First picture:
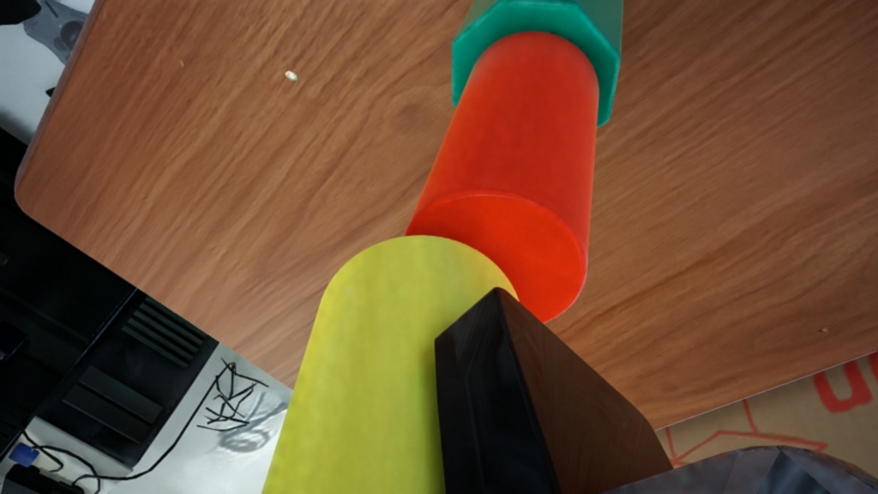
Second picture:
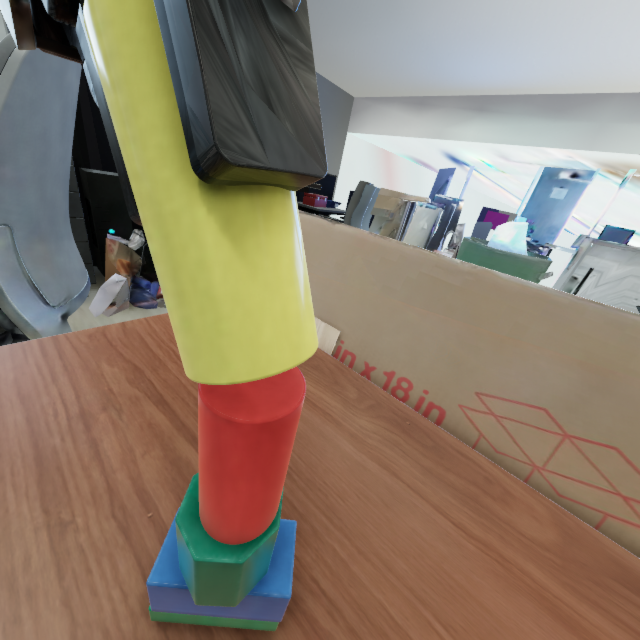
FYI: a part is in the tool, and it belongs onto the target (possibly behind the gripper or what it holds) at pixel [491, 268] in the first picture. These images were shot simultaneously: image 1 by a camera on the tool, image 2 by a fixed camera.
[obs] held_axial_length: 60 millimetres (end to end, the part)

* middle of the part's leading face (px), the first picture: (420, 328)
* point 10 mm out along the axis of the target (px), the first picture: (480, 313)
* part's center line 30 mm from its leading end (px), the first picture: (423, 472)
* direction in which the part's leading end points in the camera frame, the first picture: [-0.04, -0.38, 0.93]
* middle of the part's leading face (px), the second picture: (255, 355)
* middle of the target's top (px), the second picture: (255, 379)
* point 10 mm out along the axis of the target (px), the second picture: (258, 350)
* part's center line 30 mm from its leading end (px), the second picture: (228, 220)
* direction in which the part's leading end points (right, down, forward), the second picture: [0.13, 0.96, 0.23]
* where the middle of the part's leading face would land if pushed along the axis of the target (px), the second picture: (250, 400)
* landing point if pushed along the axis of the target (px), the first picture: (440, 263)

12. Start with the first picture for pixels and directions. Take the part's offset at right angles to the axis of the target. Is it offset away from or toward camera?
Away

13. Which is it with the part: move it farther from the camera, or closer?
Move it closer to the camera, 1.9 mm.

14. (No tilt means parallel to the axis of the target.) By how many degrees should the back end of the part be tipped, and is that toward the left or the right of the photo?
10°, toward the left.

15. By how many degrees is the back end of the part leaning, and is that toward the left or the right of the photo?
10°, toward the right.

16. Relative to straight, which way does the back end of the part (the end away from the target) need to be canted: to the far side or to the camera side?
Far side

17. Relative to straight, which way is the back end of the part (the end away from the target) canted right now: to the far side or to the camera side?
Camera side

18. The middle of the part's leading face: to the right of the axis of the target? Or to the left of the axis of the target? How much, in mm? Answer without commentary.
left, 8.0 mm

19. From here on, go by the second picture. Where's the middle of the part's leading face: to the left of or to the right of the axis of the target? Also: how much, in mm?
left, 0.6 mm

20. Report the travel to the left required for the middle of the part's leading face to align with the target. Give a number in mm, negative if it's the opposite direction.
-0.6

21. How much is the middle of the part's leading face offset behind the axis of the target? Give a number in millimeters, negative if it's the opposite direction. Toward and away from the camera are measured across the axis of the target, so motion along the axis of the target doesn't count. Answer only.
-8.2
